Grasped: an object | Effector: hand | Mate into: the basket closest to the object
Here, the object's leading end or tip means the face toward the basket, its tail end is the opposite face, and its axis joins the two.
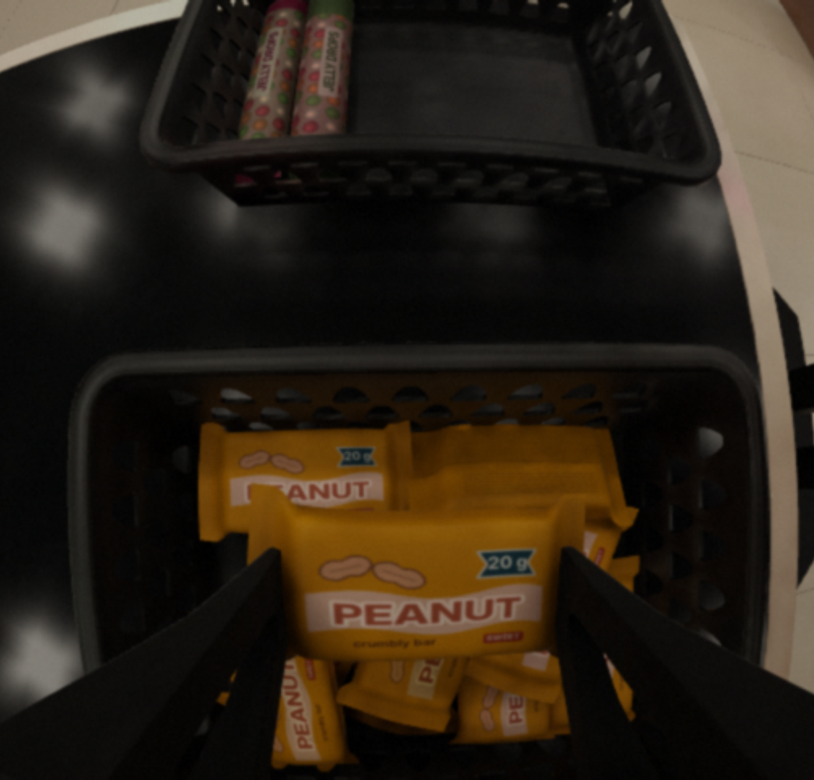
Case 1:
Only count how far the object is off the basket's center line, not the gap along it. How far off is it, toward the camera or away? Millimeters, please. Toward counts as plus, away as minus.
+22.1 mm

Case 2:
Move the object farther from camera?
Yes

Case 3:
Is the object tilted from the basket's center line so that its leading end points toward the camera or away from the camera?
toward
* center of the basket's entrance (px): [436, 655]
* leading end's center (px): [420, 576]
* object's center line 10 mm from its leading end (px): [423, 596]
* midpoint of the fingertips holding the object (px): [422, 570]
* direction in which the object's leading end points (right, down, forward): [-0.07, -0.07, 0.99]
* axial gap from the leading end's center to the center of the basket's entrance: 6.2 mm
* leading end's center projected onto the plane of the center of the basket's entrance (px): [419, 571]
